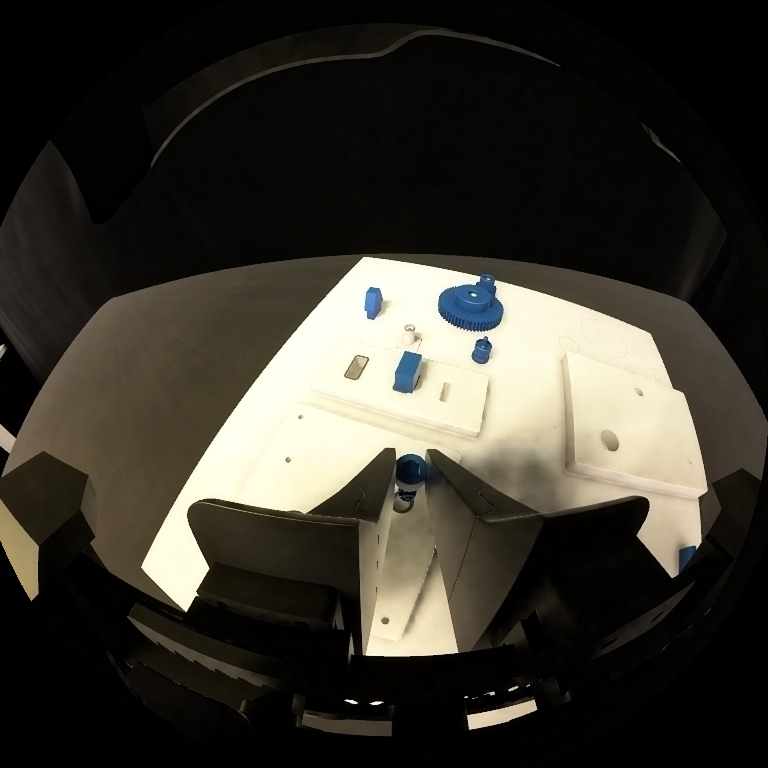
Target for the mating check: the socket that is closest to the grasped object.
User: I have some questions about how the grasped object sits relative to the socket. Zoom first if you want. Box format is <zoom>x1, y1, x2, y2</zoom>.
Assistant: <zoom>360, 450, 460, 550</zoom>
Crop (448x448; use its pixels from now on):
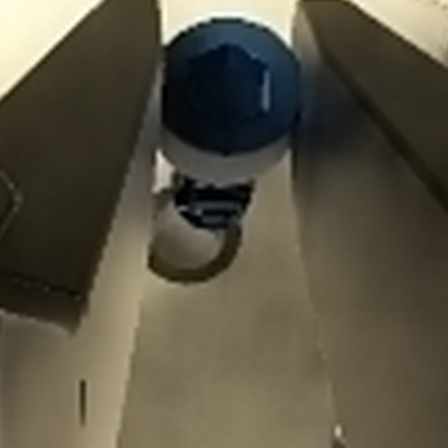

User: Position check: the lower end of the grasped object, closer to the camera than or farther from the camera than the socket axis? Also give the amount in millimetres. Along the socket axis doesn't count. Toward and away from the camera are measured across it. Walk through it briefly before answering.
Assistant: Leading end at (211, 192), socket at (187, 233)
Gap along the axis ≈ 21.8 mm
Pushed straight in, it lands at (202, 248)
Its miss has a component of 12.9 px closer to the camera
Scale that way ≈ 8.07 px/mm
Offset = 12.9 / 8.07 = 1.6 mm
Answer: Closer, 1.6 mm

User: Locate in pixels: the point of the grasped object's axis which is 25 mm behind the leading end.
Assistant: (225, 99)

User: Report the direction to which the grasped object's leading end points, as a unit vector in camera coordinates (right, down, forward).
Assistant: [0.02, 0.65, 0.76]

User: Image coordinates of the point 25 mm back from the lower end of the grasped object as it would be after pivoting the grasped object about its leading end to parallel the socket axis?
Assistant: (225, 103)

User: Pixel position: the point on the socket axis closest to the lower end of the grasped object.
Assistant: (193, 176)

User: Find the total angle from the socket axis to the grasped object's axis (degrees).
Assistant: 1°
